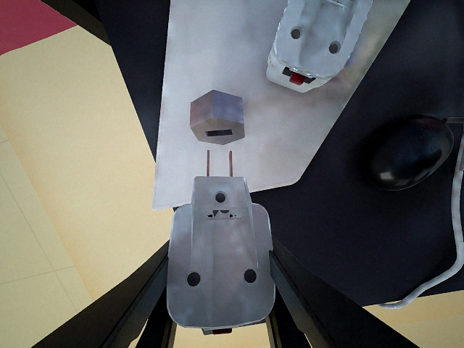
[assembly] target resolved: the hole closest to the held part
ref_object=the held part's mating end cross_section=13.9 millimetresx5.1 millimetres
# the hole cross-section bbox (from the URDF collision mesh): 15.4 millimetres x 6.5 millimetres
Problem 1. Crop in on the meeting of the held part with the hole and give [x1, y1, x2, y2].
[130, 100, 290, 260]
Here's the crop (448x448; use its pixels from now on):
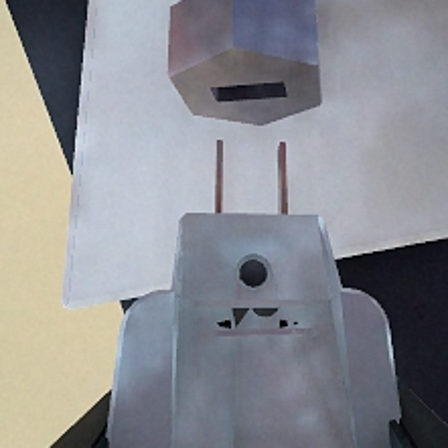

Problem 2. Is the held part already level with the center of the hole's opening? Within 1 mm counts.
No

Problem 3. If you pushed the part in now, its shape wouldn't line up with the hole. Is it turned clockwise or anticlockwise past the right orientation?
It's turned clockwise past it.

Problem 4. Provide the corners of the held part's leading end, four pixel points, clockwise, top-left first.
(216, 139), (286, 141), (283, 151), (216, 149)

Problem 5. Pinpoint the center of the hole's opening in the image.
(249, 92)

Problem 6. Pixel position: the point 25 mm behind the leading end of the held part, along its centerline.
(251, 266)

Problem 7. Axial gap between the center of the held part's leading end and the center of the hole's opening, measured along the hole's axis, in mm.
11.8 mm

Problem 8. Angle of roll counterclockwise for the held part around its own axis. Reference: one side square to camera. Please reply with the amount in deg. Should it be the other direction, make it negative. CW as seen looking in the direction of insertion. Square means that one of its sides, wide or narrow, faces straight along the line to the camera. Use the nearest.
-4

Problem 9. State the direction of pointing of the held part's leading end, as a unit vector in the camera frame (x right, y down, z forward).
[-0.02, -0.95, 0.30]

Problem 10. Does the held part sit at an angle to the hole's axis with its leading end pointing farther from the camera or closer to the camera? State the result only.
Farther

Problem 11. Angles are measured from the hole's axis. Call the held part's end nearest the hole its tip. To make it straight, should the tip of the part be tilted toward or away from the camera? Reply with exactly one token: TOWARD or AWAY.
TOWARD

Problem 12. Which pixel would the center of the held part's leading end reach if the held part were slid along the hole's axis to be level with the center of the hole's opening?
(250, 93)

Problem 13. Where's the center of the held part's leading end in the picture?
(250, 145)

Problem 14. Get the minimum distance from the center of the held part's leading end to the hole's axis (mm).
0.6
